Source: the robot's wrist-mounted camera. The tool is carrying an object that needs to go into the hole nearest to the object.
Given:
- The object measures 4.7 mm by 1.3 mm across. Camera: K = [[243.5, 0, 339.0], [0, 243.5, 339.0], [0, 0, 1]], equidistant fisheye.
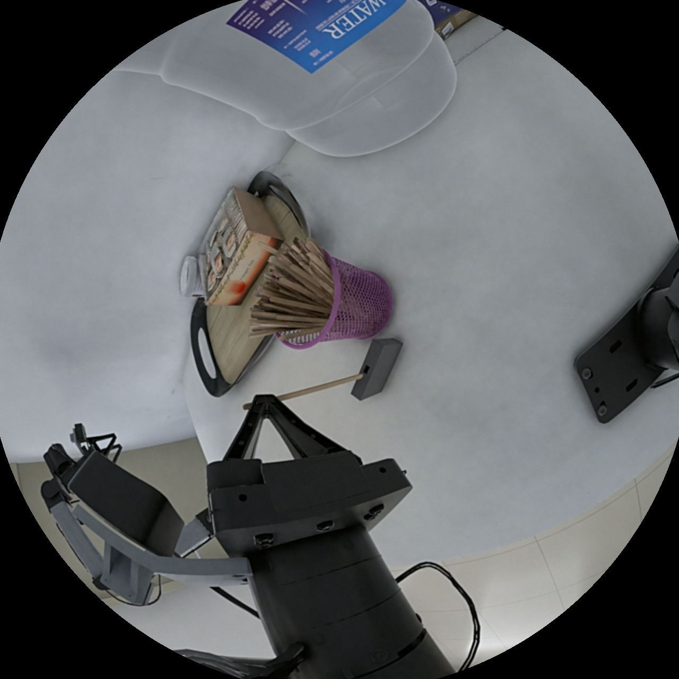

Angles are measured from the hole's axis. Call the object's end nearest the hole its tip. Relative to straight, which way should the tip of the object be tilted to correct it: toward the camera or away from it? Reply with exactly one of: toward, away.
away

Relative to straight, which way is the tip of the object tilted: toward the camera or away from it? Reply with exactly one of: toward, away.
toward

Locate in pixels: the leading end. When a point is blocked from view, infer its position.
(362, 375)

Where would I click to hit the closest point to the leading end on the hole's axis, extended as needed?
(359, 371)

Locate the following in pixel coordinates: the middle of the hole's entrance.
(366, 369)

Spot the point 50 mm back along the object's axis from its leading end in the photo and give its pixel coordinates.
(316, 388)

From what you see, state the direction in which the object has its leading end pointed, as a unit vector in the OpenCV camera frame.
[0.76, -0.11, 0.64]

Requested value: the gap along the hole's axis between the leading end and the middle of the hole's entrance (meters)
0.0123 m

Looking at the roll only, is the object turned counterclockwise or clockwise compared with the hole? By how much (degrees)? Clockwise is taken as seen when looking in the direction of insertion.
Unclear from this view: somewhere between 20.0 deg clockwise and 36.0 deg counterclockwise. A closer look or another angle would help.

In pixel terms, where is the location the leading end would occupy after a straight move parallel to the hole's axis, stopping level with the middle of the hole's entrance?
(369, 373)

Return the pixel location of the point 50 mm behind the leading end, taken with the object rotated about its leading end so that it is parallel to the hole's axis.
(324, 385)

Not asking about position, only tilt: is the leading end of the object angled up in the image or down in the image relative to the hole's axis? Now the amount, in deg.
up, 1.3 deg

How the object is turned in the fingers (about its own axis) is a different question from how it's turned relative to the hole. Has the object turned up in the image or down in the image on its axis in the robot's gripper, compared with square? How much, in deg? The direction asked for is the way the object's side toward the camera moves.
Hard to tell from this view: probably between 38.0 deg up and 18.0 deg down. A closer look or another angle would help.

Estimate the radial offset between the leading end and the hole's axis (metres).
0.0049 m
